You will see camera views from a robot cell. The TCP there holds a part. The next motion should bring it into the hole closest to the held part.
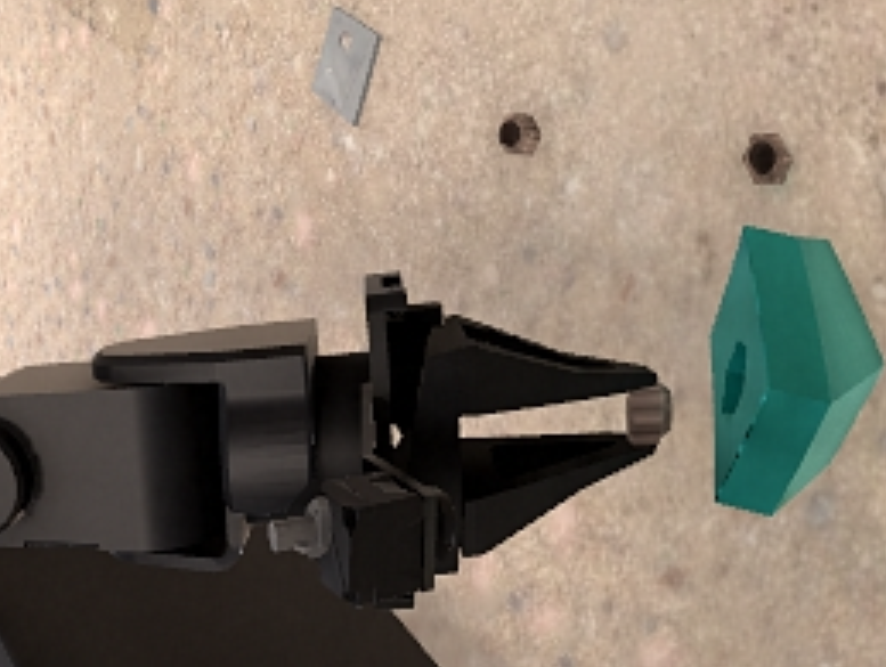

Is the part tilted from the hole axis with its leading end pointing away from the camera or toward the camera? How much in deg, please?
Toward, 5°

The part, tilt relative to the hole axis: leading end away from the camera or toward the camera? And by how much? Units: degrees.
Toward, 5°

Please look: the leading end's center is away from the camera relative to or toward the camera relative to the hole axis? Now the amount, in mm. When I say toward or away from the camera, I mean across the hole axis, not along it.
Can't tell exactly from this view: probably between 9.0 mm toward and 11.0 mm away. I'd look again from closer, or from another side.

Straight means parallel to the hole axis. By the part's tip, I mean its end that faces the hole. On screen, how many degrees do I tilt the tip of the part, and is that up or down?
14°, down
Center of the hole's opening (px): (734, 381)
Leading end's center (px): (670, 410)
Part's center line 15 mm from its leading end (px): (629, 412)
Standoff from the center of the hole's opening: 20.1 mm
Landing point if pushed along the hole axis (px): (721, 422)
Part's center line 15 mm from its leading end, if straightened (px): (631, 400)
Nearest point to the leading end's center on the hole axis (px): (682, 369)
